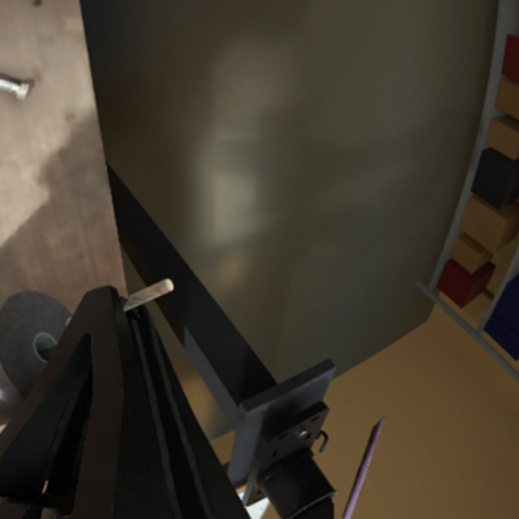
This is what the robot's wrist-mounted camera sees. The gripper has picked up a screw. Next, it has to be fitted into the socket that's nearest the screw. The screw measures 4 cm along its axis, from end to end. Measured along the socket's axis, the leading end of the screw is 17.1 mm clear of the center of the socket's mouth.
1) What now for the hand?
Tilt the screw's tail end 7° away from the camera, pivoting on its leading end. Shift the screw 3 mm down in the image and 2 mm away from the camera. Then guide it straight in.
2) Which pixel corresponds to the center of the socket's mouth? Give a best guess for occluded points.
x=46, y=348
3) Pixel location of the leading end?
x=73, y=327
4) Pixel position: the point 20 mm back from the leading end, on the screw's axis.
x=116, y=308
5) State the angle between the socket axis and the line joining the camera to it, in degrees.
45°
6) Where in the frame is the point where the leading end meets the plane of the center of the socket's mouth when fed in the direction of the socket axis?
x=40, y=342
